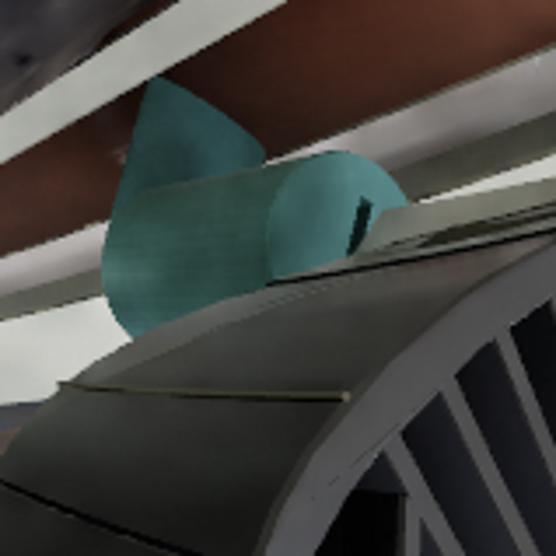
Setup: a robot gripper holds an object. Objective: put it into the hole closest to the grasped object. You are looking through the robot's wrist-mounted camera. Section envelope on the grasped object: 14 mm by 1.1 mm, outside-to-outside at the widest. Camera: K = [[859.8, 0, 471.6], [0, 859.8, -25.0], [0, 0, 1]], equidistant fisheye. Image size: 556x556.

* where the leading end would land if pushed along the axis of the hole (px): (322, 261)
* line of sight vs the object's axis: 39 deg
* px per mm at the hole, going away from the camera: 6.1
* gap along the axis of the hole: 5.1 mm
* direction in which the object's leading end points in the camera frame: [-0.72, 0.31, 0.63]
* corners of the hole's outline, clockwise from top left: (360, 195), (372, 203), (345, 320), (332, 313)
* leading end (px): (354, 258)
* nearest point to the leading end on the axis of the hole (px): (385, 253)

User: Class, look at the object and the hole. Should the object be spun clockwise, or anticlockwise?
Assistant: anticlockwise

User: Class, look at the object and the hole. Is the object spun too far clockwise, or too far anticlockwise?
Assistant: clockwise

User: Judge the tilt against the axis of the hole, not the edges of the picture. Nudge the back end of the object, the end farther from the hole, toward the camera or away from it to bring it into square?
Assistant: Away from it

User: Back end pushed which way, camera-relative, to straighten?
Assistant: Away from the camera.

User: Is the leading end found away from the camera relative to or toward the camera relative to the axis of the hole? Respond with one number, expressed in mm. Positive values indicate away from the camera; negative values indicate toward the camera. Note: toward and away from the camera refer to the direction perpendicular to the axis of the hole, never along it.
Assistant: -5.0

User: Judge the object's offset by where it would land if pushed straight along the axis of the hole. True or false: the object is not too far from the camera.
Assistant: True
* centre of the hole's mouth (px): (353, 256)
